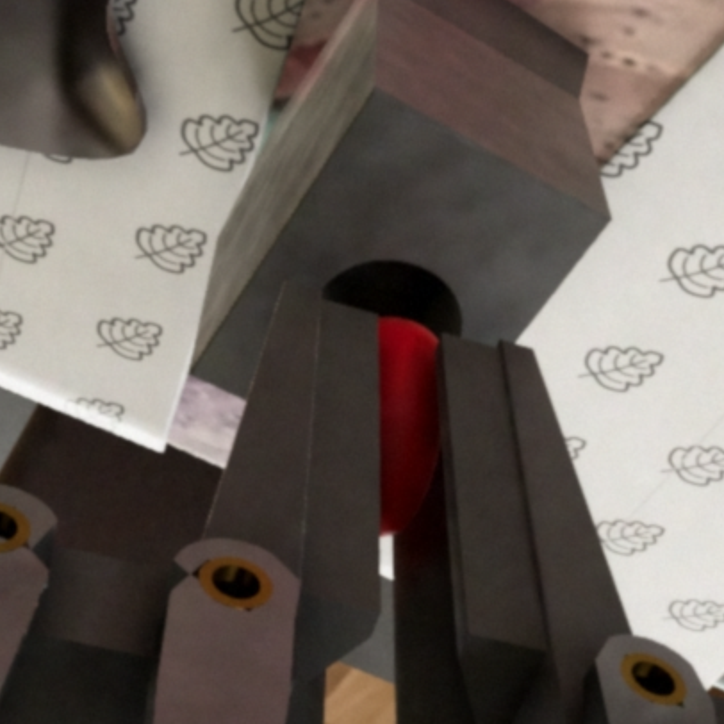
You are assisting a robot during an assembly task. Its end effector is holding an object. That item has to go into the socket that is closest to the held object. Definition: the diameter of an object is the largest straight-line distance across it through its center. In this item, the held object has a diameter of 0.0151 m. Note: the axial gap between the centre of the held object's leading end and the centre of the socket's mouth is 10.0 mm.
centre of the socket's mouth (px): (386, 325)
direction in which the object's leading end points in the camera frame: [-0.02, -0.52, 0.85]
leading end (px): (389, 363)
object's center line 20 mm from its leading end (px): (385, 459)
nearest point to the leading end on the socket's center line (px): (386, 367)
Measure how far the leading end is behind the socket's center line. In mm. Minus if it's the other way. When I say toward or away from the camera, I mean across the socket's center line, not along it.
-0.6
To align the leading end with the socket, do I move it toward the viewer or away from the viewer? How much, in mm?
0.6 mm away
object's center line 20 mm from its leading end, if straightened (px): (388, 460)
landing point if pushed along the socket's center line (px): (389, 321)
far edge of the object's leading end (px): (388, 409)
